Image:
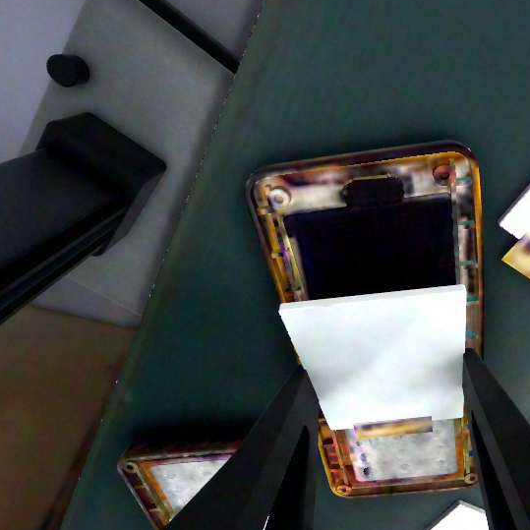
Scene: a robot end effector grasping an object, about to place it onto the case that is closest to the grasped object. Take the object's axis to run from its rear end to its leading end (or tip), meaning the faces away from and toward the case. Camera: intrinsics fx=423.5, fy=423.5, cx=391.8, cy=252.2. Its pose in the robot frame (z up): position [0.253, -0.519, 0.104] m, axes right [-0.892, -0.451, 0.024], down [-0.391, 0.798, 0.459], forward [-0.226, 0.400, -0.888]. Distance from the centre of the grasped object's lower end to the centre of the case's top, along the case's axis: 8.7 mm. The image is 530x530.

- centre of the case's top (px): (390, 363)
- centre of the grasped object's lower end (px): (385, 365)
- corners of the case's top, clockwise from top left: (234, 170), (481, 139), (489, 486), (334, 501)
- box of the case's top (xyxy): [234, 139, 489, 501]
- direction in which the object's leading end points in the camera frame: [-0.05, -0.67, 0.74]
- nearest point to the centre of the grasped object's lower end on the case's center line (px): (391, 385)
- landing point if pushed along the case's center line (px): (385, 344)
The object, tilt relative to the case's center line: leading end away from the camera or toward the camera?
toward
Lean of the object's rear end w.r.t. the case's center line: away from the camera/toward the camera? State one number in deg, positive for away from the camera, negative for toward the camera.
+15
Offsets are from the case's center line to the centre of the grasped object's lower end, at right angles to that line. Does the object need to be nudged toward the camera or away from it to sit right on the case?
Away from it
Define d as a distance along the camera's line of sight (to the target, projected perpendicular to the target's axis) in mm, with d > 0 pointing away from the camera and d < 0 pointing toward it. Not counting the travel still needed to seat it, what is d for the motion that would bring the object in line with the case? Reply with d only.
7.1
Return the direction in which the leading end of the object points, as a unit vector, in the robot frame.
[0.14, -0.22, -0.97]
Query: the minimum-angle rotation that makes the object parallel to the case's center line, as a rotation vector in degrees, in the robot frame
[13, 8, 0]
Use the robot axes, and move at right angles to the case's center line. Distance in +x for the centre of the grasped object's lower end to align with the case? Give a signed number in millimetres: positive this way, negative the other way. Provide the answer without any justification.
-4.5
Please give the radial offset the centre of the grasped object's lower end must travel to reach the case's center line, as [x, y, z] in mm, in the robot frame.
[-4.5, 5.7, 0.0]
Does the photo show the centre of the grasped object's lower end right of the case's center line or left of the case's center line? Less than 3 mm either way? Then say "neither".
neither
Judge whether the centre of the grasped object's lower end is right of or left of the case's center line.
left
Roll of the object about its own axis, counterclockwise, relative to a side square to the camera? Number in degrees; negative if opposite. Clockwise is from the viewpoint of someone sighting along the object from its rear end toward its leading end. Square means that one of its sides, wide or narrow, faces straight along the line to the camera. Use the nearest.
+5
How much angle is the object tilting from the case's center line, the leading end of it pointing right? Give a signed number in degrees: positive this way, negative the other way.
-1
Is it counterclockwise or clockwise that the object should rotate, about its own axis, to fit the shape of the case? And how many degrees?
1° counterclockwise
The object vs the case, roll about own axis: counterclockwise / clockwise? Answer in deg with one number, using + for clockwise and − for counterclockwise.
+1
